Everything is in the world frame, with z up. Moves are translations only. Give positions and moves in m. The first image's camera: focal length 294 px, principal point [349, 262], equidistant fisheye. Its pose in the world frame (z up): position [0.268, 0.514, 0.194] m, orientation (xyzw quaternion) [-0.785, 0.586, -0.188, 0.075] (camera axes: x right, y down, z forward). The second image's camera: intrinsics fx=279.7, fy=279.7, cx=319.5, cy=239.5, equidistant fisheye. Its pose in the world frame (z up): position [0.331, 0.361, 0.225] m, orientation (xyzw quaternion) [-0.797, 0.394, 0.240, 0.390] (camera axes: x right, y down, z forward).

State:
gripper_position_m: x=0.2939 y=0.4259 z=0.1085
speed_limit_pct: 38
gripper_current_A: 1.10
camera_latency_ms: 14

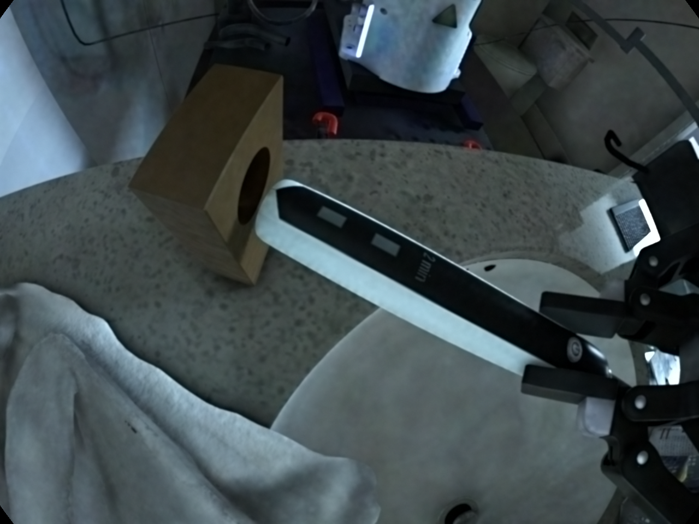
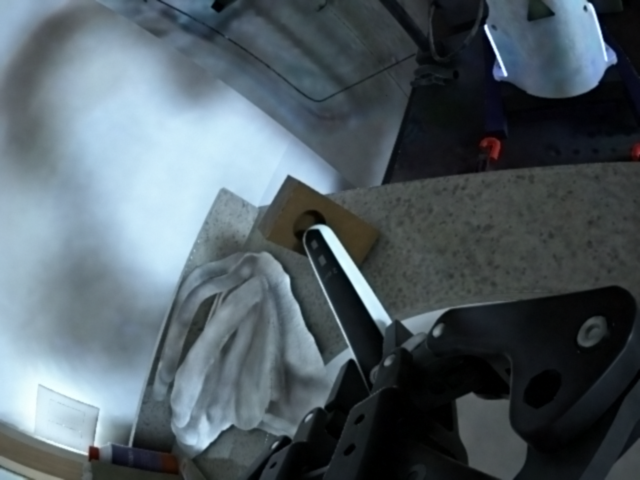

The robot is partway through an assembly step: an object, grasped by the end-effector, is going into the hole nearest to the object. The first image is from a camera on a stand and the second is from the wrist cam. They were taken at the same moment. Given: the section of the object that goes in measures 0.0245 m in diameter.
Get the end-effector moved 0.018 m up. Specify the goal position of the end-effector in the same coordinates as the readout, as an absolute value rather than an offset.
x=0.2939 y=0.4259 z=0.1265

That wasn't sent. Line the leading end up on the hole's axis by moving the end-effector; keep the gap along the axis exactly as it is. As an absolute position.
x=0.2966 y=0.4259 z=0.1147
